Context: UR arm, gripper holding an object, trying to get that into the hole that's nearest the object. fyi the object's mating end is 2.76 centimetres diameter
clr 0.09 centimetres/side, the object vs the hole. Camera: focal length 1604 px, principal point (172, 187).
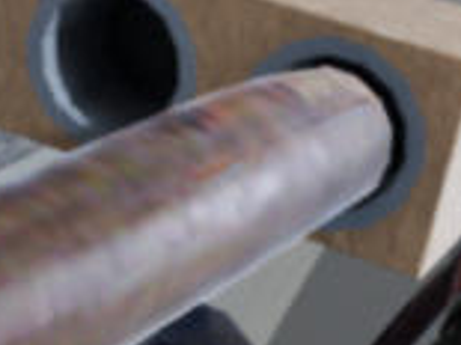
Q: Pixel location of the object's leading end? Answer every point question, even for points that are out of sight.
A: (325, 137)

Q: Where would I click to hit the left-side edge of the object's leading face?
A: (259, 129)

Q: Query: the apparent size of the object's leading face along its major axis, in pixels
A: 142

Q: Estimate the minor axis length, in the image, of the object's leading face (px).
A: 129

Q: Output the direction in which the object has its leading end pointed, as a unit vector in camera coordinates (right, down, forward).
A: [0.45, -0.20, 0.87]

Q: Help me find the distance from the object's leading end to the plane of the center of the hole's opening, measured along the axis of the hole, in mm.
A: 2.3

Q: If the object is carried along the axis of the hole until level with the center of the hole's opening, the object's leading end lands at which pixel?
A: (329, 134)

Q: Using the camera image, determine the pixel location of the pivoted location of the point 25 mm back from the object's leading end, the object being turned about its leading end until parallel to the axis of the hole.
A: (273, 172)

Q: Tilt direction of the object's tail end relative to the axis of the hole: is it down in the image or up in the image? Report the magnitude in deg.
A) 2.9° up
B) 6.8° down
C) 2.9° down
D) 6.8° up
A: A

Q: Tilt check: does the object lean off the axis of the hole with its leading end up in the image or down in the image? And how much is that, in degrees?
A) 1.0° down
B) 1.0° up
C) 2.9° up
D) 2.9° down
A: D

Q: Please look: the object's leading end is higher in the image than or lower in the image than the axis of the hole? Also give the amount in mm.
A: 0.2 mm higher

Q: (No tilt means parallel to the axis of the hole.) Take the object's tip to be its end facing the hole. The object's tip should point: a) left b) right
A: a

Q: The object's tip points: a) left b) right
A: b

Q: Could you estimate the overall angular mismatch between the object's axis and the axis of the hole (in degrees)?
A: 3.6
